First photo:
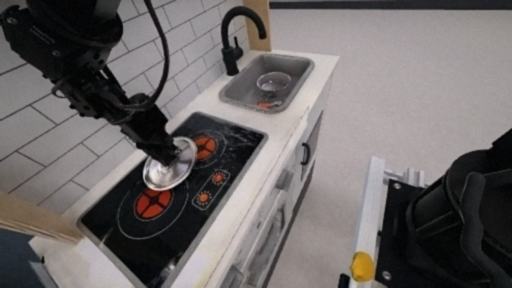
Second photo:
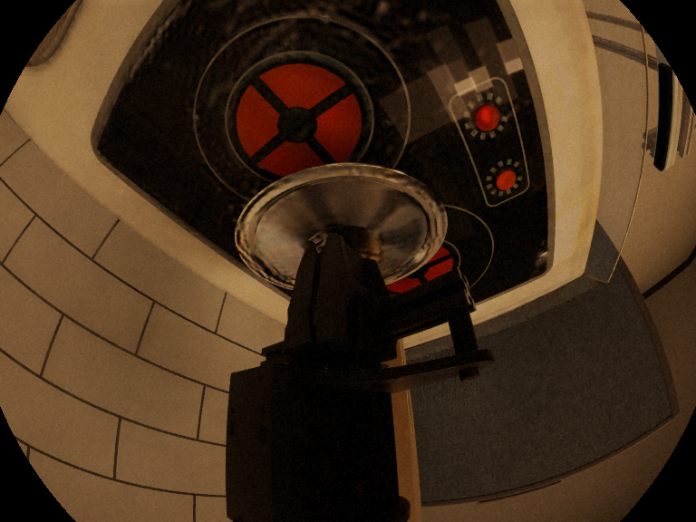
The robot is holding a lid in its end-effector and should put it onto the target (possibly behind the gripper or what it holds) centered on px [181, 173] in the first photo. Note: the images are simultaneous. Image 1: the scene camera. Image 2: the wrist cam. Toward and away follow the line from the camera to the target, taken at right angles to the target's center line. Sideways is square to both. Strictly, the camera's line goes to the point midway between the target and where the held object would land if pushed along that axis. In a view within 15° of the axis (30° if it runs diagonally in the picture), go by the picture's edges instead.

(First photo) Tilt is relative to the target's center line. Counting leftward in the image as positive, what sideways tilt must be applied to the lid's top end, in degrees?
-10°
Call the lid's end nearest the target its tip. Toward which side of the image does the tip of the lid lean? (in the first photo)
Right
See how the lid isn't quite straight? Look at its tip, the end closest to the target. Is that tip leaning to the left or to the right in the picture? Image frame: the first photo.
Right
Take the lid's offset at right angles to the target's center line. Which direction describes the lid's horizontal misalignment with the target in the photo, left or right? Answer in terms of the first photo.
Left
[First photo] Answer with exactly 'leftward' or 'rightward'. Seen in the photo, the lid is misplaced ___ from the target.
leftward
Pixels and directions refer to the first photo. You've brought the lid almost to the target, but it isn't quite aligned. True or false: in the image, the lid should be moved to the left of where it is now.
False
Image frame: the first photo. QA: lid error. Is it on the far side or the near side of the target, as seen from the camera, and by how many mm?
Far side, 20.6 mm
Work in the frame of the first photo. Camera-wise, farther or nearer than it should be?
Farther
